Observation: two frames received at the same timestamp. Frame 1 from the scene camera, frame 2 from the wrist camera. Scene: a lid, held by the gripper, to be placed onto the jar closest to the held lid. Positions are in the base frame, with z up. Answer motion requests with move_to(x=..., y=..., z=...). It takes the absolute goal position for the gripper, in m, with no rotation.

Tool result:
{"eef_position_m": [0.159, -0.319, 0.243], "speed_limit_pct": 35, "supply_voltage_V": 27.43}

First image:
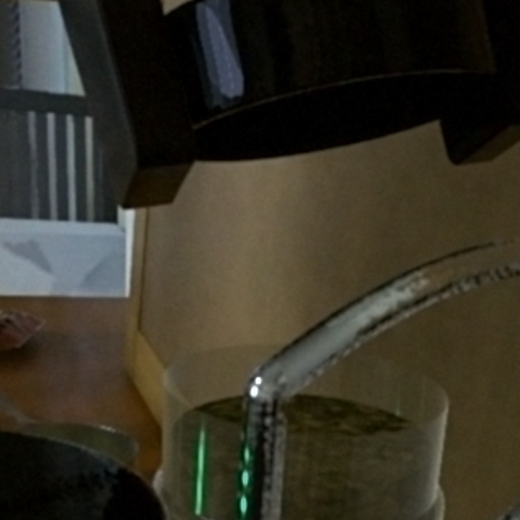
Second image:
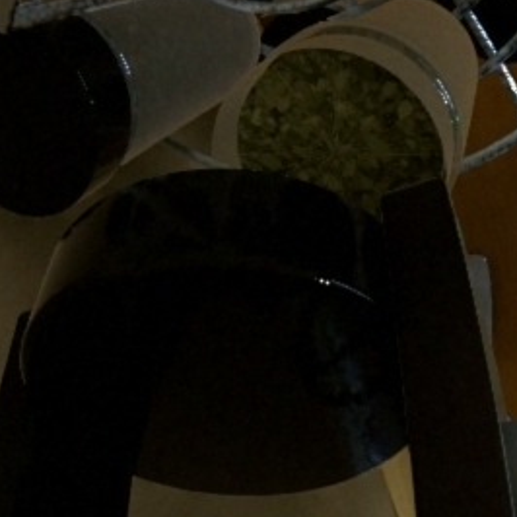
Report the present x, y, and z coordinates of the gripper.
[0.159, -0.319, 0.243]

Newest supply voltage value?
27.43 V

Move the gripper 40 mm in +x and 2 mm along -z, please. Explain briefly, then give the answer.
Now at [0.159, -0.319, 0.243]
Move by [0.040, 0.000, -0.002]
x: 0.159 + 0.040 = 0.199
y: -0.319 + 0.000 = -0.319
z: 0.243 - 0.002 = 0.241
Answer: move_to(x=0.199, y=-0.319, z=0.241)
